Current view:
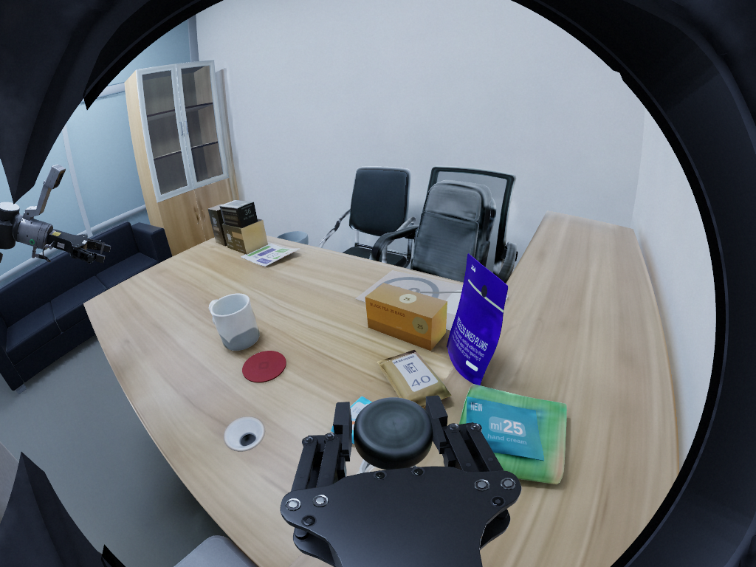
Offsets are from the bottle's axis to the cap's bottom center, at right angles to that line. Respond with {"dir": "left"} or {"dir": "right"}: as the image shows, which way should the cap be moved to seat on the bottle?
{"dir": "left"}
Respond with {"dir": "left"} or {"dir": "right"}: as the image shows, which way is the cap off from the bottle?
{"dir": "right"}
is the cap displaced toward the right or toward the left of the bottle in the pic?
toward the right
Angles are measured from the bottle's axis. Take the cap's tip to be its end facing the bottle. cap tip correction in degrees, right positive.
4
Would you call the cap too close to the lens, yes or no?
Yes
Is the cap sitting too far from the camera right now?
No
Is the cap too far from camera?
No
